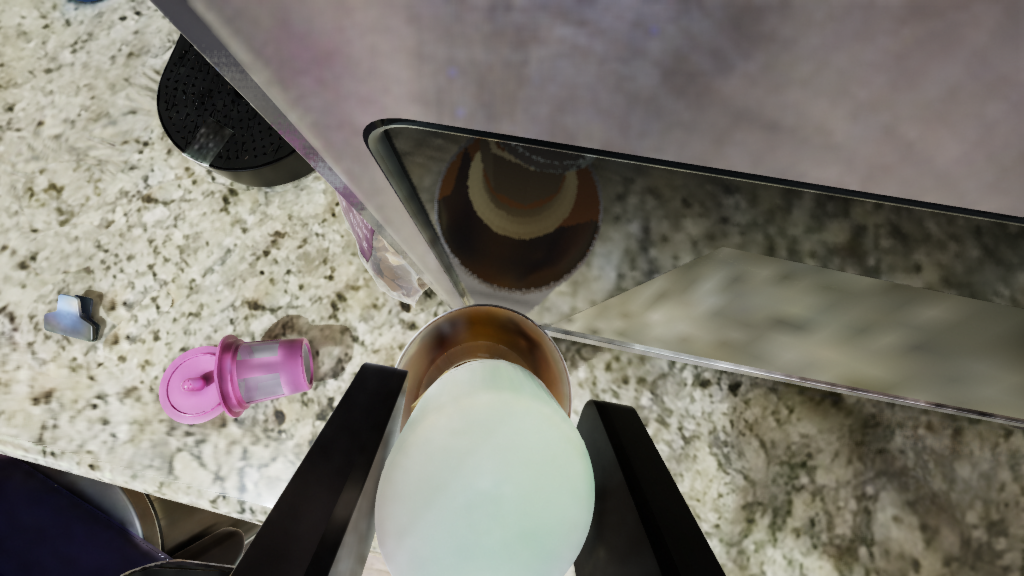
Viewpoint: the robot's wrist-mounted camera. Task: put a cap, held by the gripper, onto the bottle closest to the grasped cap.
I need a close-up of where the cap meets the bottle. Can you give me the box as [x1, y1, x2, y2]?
[340, 266, 650, 576]
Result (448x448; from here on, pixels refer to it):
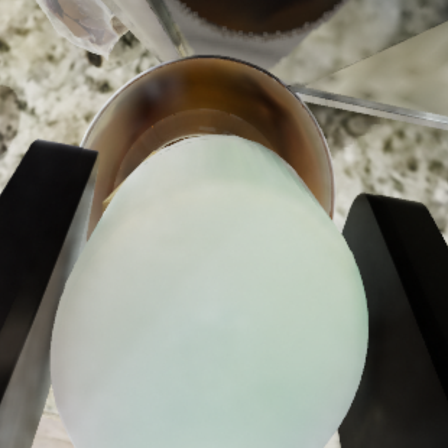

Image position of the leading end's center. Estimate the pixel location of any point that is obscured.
(210, 249)

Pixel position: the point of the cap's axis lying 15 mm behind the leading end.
(218, 293)

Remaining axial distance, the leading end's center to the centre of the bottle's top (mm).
Hard to tell from nearly end-on: about 1 to 12 mm. A look from the side would settle it.

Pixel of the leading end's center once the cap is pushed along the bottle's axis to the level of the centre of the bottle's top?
(211, 243)

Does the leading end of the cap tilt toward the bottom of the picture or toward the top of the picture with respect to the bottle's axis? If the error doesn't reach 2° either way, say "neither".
Up

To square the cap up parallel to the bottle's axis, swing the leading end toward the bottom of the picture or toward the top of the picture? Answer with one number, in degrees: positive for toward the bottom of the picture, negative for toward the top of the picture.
6

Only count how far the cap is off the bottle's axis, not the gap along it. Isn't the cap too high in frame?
No

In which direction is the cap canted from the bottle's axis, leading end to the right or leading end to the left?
Left

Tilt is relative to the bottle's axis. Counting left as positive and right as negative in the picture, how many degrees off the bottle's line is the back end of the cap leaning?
-5°

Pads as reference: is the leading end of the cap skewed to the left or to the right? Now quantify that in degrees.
0°

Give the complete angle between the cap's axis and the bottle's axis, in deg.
8
